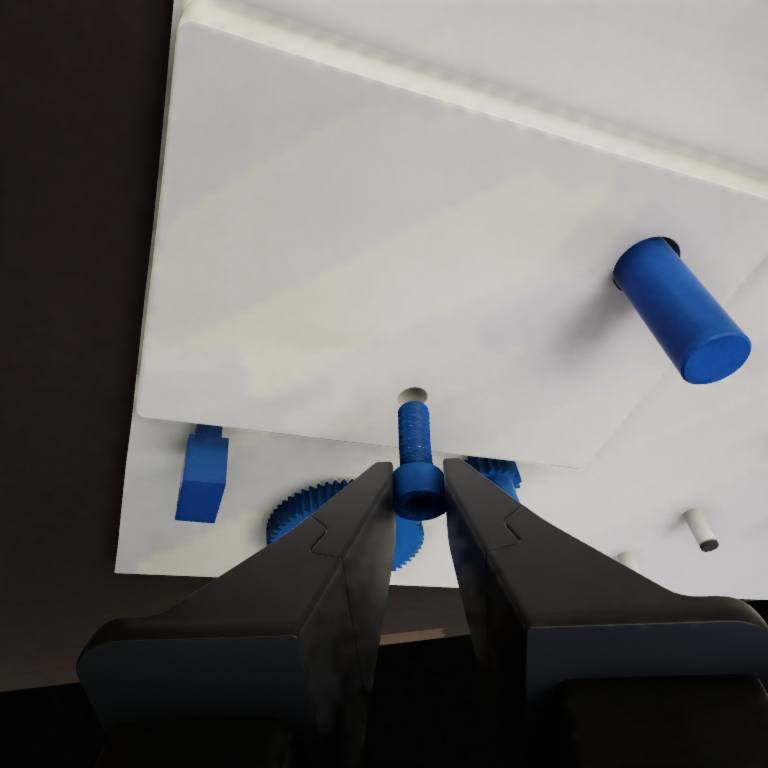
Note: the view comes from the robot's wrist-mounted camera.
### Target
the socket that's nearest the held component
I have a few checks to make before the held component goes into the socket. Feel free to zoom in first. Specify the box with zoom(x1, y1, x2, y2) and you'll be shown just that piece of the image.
zoom(200, 250, 530, 580)
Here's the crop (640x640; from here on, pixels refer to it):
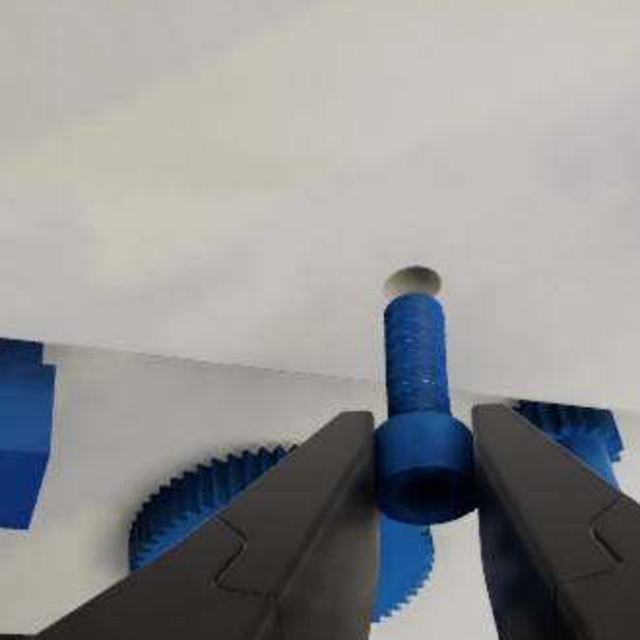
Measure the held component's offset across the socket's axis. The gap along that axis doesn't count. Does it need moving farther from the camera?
Yes.
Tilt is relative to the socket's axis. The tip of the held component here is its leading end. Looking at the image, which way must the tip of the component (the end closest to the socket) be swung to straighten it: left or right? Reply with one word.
left
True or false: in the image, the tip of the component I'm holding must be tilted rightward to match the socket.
False
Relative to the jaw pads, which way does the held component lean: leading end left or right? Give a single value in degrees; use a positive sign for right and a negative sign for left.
-1
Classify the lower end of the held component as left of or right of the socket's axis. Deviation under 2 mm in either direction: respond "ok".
ok
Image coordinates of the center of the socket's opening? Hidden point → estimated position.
(412,287)
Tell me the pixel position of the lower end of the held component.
(414,313)
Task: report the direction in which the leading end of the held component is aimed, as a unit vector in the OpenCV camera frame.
[-0.02, -0.72, 0.69]
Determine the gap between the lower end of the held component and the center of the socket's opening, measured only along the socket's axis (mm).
22 mm
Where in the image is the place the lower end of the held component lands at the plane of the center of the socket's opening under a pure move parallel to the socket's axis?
(388,201)
